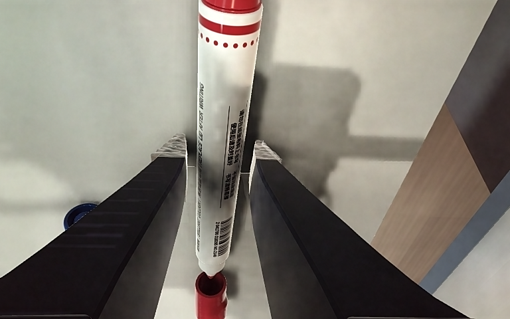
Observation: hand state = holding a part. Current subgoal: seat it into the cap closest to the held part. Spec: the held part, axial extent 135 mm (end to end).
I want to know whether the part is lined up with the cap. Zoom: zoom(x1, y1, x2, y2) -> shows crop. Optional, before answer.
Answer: zoom(160, 219, 260, 319)
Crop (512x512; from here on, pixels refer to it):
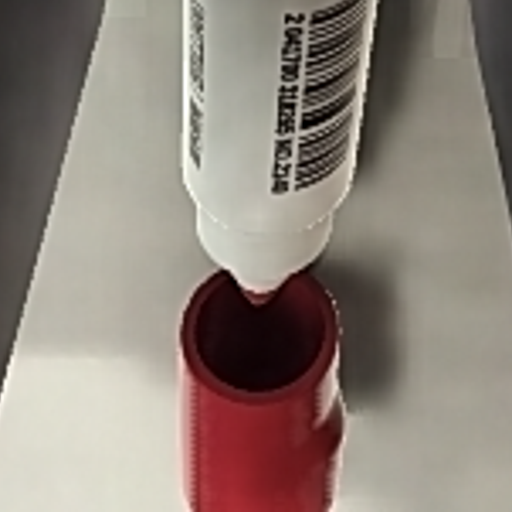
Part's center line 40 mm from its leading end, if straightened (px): (271, 41)

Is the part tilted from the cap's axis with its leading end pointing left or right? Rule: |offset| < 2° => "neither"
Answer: neither
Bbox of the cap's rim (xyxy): [194, 270, 325, 391]

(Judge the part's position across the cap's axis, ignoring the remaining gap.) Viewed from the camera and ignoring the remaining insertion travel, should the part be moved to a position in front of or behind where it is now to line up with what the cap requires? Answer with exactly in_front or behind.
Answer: in_front
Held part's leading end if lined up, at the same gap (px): (260, 320)
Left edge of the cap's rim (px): (194, 328)
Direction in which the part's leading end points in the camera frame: [-0.12, 0.72, 0.68]
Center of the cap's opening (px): (260, 329)

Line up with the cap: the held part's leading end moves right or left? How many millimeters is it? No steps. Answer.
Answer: Right, 0.3 mm
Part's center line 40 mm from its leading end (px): (277, 46)
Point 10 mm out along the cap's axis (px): (262, 274)

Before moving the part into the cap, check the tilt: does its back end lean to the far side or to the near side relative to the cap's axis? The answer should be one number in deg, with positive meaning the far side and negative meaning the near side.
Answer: -0.7

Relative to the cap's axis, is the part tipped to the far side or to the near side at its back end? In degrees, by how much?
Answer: Near side, 0.7°
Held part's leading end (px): (258, 298)
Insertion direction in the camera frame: [-0.11, 0.73, 0.68]
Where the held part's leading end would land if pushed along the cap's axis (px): (258, 307)
